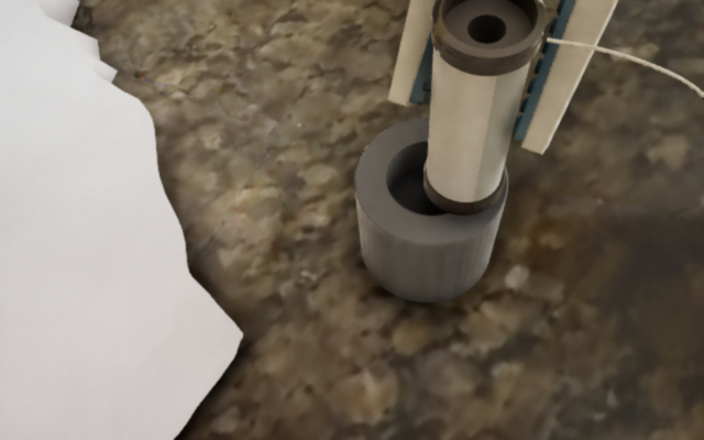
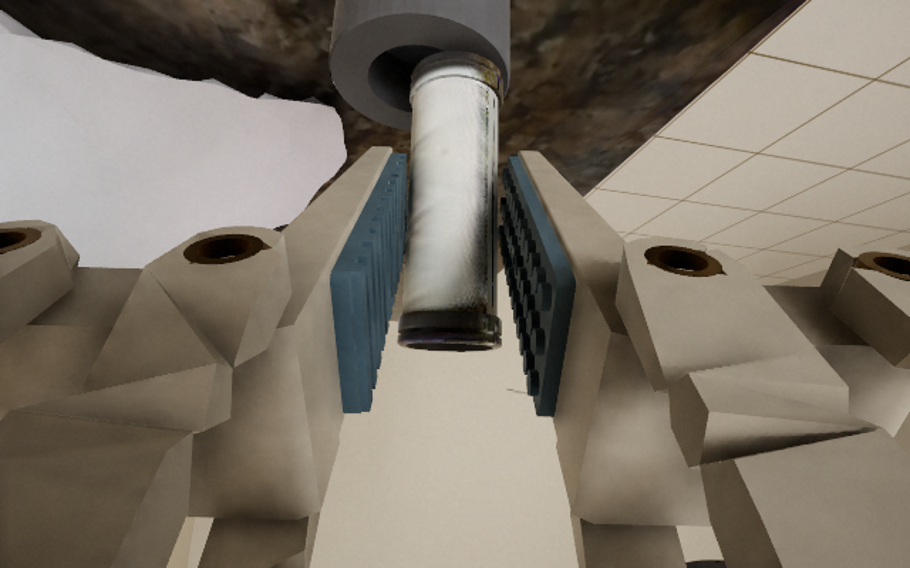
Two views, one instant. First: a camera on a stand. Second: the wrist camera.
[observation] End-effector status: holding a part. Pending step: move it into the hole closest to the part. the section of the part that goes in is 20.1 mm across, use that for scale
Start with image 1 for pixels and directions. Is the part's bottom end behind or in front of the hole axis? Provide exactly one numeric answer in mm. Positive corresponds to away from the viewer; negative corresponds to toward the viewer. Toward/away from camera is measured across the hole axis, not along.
-1

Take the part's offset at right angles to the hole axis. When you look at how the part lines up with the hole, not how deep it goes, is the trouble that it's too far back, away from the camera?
No

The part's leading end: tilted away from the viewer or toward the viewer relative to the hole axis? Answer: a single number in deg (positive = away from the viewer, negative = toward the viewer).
2

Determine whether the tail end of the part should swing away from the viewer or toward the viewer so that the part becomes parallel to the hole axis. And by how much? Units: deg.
away, 2°
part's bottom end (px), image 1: [462, 182]
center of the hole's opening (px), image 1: [430, 177]
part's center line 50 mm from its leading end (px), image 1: [484, 46]
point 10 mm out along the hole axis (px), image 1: [432, 154]
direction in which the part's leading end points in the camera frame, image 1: [0.07, 0.46, 0.88]
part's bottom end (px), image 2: [456, 80]
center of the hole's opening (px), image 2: [420, 83]
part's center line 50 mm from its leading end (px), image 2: [451, 303]
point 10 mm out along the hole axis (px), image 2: [417, 122]
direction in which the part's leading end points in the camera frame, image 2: [0.02, -0.97, 0.23]
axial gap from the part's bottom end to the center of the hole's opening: 0 mm
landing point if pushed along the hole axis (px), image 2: [456, 79]
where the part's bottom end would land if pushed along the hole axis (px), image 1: [462, 183]

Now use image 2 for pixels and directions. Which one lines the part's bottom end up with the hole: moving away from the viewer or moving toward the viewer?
away

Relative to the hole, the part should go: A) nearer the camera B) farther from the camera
B
